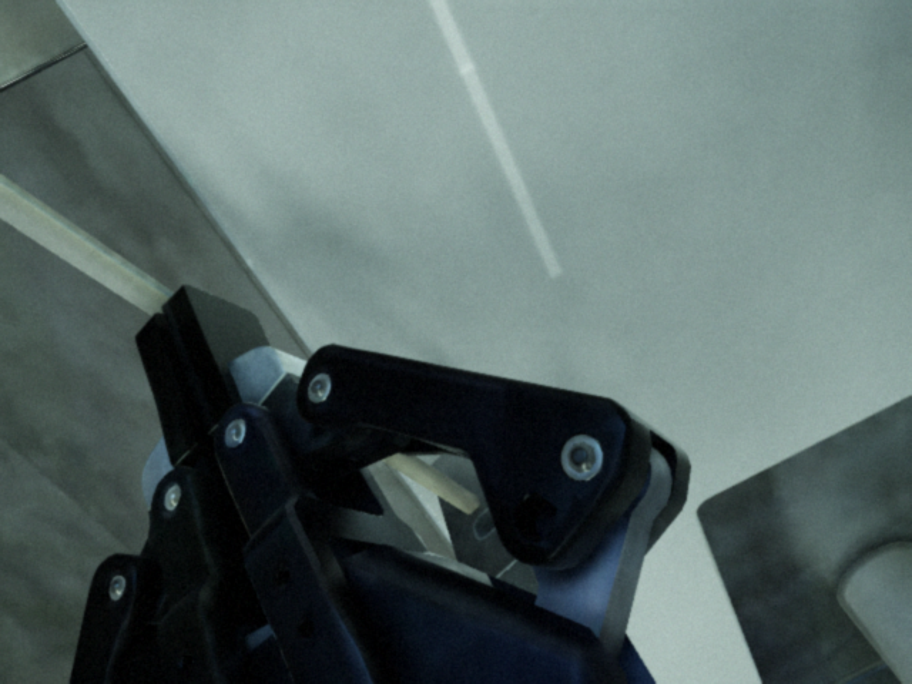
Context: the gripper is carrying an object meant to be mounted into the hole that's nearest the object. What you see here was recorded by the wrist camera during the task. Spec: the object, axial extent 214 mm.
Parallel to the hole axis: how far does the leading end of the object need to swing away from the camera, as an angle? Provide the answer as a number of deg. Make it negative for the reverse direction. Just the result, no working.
-1
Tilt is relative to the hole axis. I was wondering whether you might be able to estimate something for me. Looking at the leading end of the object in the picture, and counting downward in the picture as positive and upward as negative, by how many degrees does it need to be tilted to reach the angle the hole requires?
-3°
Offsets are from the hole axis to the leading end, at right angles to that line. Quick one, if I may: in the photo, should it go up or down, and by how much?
Down, 2.3 mm
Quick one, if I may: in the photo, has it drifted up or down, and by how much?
Up, 2.3 mm
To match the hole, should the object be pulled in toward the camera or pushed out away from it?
Pulled in
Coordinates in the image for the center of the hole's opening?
(486,522)
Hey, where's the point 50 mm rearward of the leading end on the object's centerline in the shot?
(344,420)
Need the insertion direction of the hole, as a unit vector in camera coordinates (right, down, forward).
[0.70, 0.50, 0.51]
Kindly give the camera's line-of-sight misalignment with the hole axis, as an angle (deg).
50 degrees
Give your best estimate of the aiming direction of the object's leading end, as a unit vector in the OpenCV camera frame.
[0.66, 0.54, 0.52]
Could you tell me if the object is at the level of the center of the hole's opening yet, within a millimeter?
no
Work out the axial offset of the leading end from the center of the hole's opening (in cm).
0.37 cm
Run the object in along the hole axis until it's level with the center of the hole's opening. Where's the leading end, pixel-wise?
(480,510)
